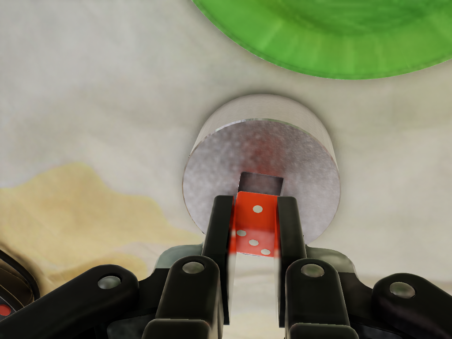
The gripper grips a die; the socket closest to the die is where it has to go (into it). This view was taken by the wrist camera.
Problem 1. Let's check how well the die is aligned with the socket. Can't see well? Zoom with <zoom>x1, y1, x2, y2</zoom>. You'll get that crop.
<zoom>200, 140, 320, 260</zoom>
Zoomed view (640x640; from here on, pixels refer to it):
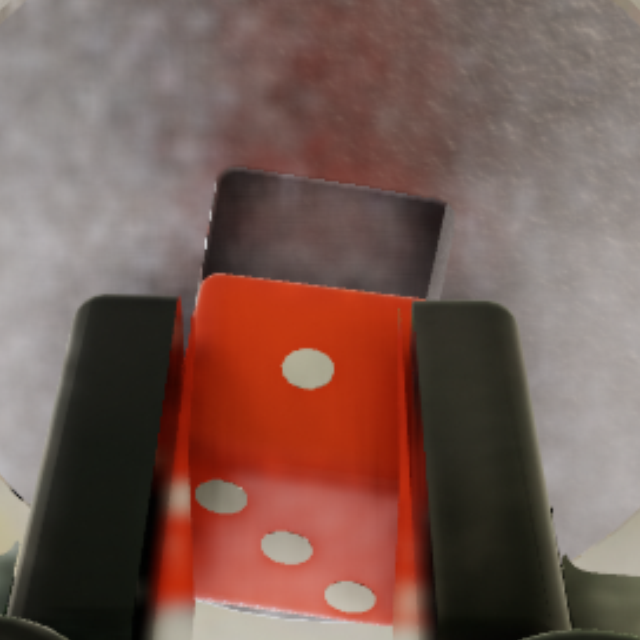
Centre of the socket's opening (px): [319, 286]
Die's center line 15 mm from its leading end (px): [287, 541]
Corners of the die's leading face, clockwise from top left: [202, 261], [445, 292], [425, 447], [199, 417]
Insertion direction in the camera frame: [0.11, -0.45, 0.89]
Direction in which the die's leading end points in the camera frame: [0.17, -0.69, 0.71]
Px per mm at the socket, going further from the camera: 12.6
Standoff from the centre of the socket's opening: 8.9 mm
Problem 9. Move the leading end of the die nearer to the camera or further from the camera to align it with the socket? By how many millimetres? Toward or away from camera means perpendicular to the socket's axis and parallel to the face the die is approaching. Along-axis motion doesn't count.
Nearer, 0.1 mm
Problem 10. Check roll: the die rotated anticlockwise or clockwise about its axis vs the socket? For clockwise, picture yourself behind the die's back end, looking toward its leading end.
Anticlockwise
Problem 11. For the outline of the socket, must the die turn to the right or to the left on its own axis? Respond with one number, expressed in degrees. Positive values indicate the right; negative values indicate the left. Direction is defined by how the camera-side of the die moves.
4.8
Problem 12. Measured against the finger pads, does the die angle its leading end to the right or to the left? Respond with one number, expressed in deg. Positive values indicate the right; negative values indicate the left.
6.3
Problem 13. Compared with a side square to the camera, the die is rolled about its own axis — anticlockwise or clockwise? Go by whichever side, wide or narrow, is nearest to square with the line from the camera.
Anticlockwise
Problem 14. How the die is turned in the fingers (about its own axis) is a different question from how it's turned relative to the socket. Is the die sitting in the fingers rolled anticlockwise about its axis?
No
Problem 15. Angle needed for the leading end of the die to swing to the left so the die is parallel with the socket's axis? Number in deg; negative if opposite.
2.9
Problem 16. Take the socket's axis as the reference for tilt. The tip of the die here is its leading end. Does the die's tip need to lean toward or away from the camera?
It needs to lean away from the camera.
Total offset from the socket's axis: 0.3 mm
